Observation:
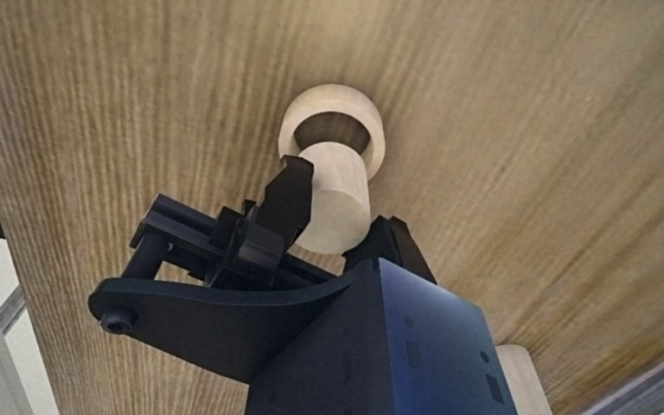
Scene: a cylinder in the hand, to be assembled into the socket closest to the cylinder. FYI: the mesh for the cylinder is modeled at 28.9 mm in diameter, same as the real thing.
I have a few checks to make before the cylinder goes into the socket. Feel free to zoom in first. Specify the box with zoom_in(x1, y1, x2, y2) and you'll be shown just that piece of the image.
zoom_in(230, 50, 430, 250)
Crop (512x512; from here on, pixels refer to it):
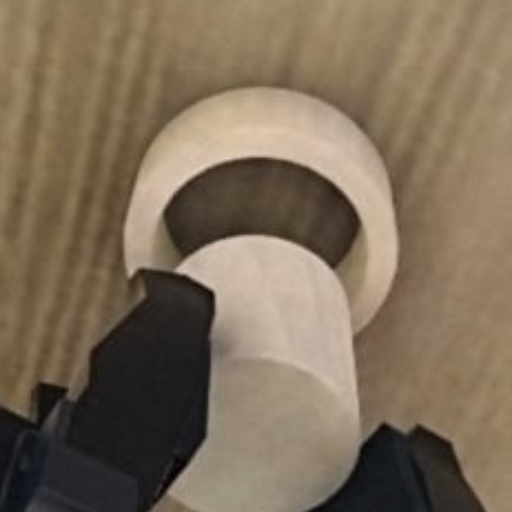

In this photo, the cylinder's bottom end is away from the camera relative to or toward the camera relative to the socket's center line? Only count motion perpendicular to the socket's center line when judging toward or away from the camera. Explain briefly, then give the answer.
Leading end at [254, 318], socket at [260, 258]
Gap along the axis ≈ 2.5 mm
Pushed straight in, it lands at [254, 309]
Its miss has a component of 51.7 px away from the camera
Scale that way ≈ 5.63 px/mm
Offset = 51.7 / 5.63 = 9.2 mm
Answer: away

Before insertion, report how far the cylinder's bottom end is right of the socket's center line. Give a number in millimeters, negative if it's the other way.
-0.3
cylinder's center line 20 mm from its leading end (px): [251, 398]
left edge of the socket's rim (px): [152, 252]
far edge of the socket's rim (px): [255, 346]
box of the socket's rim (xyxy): [153, 158, 367, 345]
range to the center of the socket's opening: 15.5 cm
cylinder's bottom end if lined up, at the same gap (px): [259, 266]
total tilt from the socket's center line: 1°
